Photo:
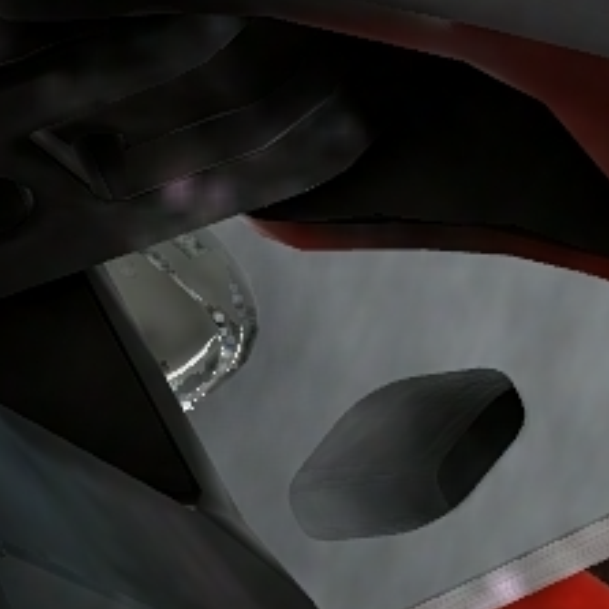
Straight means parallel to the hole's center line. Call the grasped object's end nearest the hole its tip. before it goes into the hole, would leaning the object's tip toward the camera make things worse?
yes

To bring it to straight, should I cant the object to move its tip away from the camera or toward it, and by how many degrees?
Tip away from the camera, 3°

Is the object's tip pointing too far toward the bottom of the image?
Yes

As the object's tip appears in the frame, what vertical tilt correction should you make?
Tip tilted up

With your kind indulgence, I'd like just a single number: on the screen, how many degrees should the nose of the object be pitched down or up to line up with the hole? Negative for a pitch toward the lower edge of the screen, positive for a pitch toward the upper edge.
+24°

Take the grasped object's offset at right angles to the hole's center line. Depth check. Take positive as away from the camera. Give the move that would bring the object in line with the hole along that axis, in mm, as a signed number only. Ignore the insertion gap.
-10

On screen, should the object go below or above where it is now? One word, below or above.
below

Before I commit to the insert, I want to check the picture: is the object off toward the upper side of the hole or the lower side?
It's off toward the upper side in the picture.
